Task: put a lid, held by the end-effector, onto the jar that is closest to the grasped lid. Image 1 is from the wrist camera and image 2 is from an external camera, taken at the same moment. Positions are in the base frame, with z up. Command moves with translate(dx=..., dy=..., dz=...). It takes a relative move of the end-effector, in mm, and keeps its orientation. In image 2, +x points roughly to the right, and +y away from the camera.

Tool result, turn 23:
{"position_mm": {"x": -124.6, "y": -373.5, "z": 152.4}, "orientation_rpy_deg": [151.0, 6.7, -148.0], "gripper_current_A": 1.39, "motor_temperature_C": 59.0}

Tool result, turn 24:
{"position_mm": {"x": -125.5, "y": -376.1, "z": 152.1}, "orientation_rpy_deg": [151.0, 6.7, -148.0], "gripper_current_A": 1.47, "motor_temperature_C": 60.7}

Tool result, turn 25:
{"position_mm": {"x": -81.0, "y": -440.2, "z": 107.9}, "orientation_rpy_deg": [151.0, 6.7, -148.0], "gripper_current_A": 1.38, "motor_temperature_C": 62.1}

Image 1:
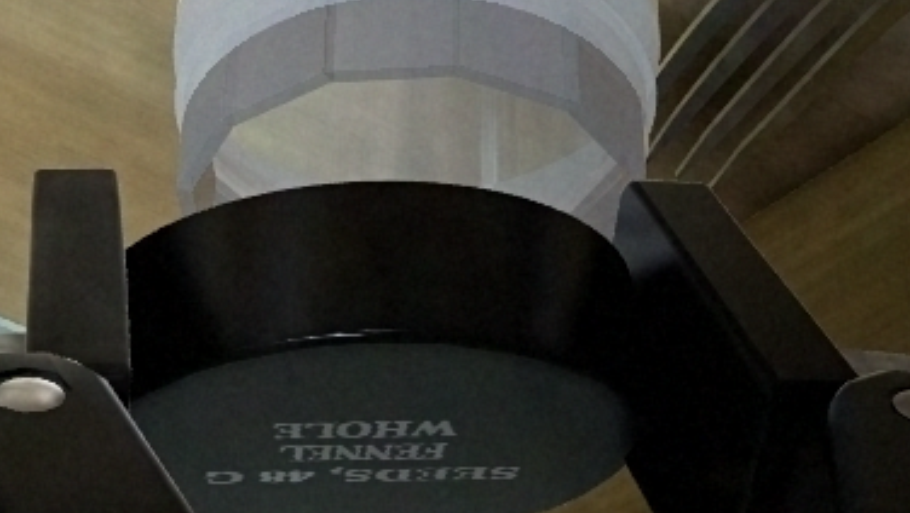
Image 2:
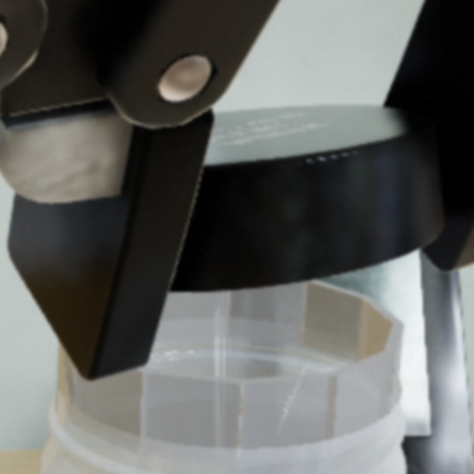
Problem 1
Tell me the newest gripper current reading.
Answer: 1.38 A
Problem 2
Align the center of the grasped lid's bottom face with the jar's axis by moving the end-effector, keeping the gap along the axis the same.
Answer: translate(dx=-1.9, dy=-4.8, dz=0.0)
